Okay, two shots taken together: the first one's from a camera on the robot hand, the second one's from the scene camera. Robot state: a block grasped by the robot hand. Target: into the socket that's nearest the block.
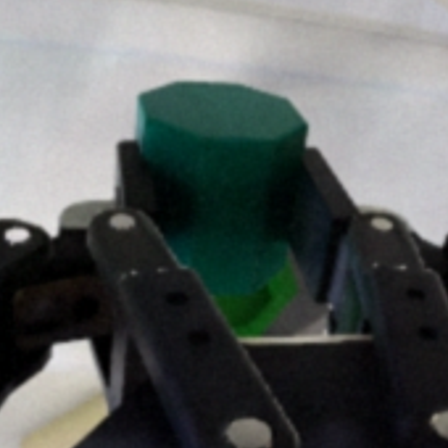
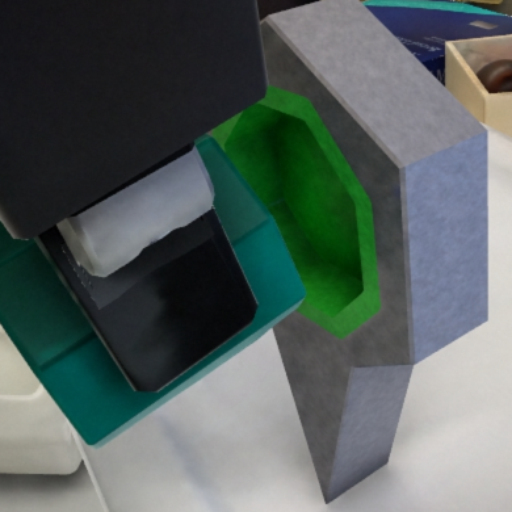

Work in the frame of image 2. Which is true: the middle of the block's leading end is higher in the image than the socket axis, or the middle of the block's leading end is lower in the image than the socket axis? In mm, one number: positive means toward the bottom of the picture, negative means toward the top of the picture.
-3
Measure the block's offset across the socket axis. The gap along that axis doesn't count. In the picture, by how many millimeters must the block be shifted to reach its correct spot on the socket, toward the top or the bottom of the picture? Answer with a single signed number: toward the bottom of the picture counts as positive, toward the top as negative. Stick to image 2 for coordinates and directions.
+3 mm
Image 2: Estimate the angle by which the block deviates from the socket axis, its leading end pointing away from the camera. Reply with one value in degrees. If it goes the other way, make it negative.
-12
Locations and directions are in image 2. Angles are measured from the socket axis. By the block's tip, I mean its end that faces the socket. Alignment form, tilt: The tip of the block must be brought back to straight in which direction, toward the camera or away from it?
The tip must be brought back 12° away from the camera.
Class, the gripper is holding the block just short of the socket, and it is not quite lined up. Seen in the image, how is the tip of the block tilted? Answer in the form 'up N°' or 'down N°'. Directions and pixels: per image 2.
up 10°
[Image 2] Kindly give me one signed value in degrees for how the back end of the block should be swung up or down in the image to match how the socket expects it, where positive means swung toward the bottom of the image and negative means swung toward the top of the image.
-10°
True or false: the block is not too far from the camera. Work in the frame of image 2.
True
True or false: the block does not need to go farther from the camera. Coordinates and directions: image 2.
False
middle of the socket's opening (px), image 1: [205, 270]
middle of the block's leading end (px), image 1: [205, 254]
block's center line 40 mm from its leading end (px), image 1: [222, 106]
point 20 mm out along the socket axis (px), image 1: [209, 217]
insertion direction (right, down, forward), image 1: [0.03, 0.78, 0.63]
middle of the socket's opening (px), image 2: [289, 213]
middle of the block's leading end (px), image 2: [235, 214]
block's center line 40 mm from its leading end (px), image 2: [25, 350]
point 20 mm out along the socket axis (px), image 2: [194, 253]
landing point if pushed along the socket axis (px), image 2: [290, 191]
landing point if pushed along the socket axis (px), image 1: [202, 284]
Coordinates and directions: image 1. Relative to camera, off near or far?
Near
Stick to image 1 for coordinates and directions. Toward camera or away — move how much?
5 mm away from the camera.
